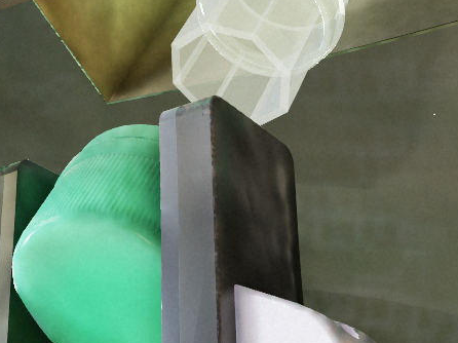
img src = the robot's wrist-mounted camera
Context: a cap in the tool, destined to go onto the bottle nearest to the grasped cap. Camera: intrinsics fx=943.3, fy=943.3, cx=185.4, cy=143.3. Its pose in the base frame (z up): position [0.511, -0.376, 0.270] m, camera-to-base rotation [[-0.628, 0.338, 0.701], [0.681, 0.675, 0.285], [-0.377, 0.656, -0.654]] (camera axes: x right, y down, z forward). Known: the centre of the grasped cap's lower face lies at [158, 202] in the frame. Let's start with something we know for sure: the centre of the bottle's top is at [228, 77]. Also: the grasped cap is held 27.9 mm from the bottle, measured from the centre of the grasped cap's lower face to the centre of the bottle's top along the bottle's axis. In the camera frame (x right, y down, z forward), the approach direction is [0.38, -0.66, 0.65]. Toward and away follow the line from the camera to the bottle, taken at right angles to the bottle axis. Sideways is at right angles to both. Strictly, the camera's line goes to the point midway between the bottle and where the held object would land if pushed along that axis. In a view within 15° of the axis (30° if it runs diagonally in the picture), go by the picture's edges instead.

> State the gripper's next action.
Tilt the cap's back end 12° away from the camera, pivoting on its leading end. Then slide it straight on.

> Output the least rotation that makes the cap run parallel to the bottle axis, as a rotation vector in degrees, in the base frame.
[-4, 12, 0]

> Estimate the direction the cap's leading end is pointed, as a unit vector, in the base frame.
[0.20, 0.07, -0.98]

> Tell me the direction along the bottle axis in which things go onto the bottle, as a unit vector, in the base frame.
[0.00, 0.00, -1.00]
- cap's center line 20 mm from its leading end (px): [106, 297]
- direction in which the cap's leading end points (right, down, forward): [0.29, -0.53, 0.80]
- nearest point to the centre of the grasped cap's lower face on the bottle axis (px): [158, 201]
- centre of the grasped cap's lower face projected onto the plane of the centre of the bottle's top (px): [228, 78]
